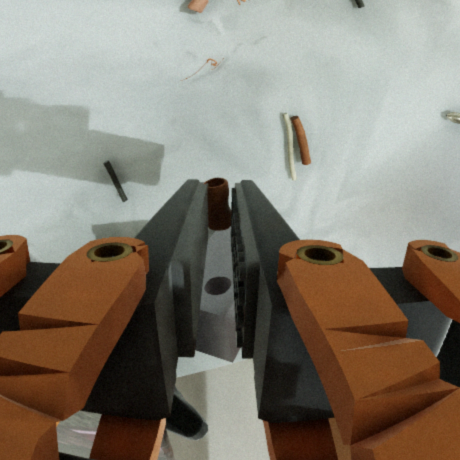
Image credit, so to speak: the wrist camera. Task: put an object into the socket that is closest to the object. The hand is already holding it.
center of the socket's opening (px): (218, 285)
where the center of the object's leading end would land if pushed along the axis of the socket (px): (228, 276)
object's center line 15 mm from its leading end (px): (216, 189)
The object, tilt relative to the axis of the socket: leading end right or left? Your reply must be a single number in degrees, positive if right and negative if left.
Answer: -1
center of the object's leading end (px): (220, 225)
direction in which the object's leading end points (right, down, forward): [0.09, 0.81, 0.58]
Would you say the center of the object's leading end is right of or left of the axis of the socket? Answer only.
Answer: right
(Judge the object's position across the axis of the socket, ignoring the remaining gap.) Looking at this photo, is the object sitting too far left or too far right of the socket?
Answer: It's sitting too far right.
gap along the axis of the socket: 24.9 mm
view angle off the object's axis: 55 degrees
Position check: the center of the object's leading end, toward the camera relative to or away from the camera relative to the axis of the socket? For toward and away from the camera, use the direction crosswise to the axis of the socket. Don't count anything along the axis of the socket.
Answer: away
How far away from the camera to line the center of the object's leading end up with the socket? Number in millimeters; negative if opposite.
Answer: -4.2
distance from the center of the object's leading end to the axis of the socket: 6.2 mm
